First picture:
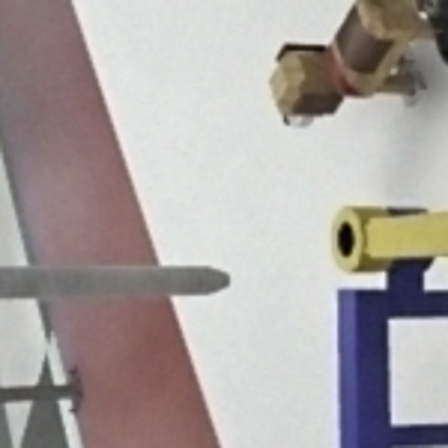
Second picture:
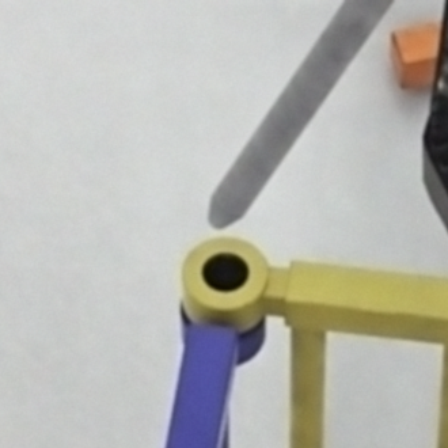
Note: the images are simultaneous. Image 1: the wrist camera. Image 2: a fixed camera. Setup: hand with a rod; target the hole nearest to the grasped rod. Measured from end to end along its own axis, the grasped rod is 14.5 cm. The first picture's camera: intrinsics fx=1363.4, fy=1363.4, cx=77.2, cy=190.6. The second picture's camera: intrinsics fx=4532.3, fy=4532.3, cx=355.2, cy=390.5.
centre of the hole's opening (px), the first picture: (345,239)
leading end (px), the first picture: (225,280)
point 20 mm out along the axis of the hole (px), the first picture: (256,239)
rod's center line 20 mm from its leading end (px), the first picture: (148,281)
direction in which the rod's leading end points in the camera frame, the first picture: [0.80, 0.03, 0.60]
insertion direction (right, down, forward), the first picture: [0.96, 0.01, 0.29]
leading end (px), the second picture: (217,220)
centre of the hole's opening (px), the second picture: (225,272)
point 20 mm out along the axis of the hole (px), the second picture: (224,202)
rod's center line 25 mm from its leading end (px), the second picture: (273,139)
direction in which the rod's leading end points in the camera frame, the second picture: [-0.36, 0.45, 0.82]
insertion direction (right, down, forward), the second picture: [-0.02, 0.52, 0.85]
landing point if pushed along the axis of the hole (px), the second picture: (219,315)
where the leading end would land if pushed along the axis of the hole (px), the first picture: (346,279)
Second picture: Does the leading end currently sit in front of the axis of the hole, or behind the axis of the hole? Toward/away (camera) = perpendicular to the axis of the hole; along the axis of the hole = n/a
in front
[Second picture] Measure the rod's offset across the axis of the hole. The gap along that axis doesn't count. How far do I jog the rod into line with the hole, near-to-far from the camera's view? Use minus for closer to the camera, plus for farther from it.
+8.1 mm
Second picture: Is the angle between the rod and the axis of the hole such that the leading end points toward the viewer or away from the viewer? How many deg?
3.3° away
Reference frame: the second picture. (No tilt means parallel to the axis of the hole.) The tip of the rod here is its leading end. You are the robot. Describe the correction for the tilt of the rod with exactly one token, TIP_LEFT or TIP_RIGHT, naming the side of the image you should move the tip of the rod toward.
TIP_RIGHT
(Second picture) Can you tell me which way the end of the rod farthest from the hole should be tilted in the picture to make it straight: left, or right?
Left
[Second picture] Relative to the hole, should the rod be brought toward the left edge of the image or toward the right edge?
It should be brought toward the right edge.
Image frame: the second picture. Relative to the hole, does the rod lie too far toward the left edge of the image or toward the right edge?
It lies too far toward the left edge.
